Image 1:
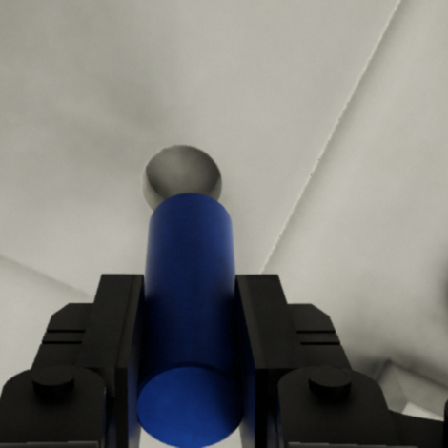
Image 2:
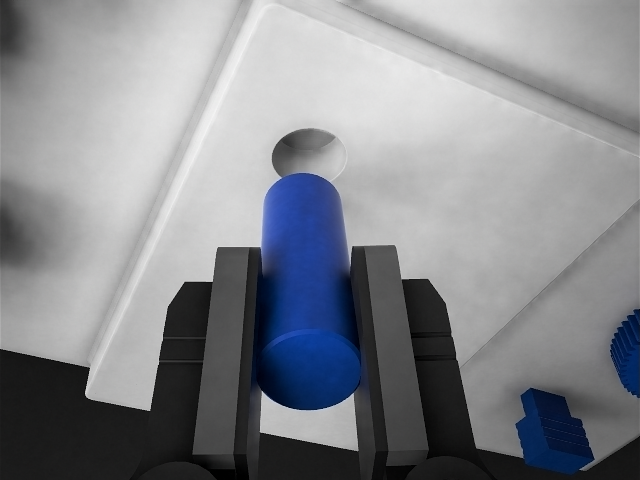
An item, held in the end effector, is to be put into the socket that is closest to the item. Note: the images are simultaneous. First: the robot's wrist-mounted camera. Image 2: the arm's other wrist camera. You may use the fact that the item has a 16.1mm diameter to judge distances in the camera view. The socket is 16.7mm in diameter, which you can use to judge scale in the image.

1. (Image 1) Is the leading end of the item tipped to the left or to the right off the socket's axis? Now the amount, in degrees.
Left, 1 degree

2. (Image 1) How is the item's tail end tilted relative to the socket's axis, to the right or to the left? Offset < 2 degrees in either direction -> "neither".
neither

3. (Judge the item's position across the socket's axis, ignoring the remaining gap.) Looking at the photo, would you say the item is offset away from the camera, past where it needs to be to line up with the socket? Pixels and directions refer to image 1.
Yes

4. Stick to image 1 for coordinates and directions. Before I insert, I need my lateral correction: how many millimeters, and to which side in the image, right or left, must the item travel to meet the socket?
2.4 mm, left

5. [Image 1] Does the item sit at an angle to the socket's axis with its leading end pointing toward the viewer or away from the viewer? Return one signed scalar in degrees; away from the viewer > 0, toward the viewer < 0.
-14

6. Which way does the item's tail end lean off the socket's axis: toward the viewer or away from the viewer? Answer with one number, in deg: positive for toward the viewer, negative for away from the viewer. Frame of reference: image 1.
-14

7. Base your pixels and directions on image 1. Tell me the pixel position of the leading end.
(190, 228)

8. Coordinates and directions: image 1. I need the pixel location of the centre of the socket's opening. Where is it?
(181, 183)

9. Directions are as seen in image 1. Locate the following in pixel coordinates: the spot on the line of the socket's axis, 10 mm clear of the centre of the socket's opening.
(180, 197)

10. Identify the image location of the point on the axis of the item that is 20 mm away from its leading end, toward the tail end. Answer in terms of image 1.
(190, 289)

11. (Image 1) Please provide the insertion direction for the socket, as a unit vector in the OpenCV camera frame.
[0.04, -0.18, 0.98]

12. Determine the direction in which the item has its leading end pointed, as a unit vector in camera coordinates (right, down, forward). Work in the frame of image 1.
[0.03, -0.41, 0.91]

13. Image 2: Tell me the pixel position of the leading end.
(302, 206)

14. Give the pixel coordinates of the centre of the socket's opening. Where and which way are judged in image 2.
(309, 158)

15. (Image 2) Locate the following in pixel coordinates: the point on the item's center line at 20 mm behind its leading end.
(304, 261)

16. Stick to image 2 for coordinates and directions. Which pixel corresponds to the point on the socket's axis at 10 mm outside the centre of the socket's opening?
(311, 188)

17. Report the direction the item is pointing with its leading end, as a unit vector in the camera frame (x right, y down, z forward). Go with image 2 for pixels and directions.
[-0.04, -0.54, 0.84]

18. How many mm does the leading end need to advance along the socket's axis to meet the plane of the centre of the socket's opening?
19.4 mm

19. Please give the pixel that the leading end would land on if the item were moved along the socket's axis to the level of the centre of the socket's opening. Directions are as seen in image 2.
(299, 147)

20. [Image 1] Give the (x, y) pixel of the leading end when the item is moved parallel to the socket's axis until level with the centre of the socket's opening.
(191, 199)

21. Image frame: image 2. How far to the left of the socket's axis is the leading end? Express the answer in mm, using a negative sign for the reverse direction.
2.0

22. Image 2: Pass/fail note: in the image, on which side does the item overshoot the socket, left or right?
Left
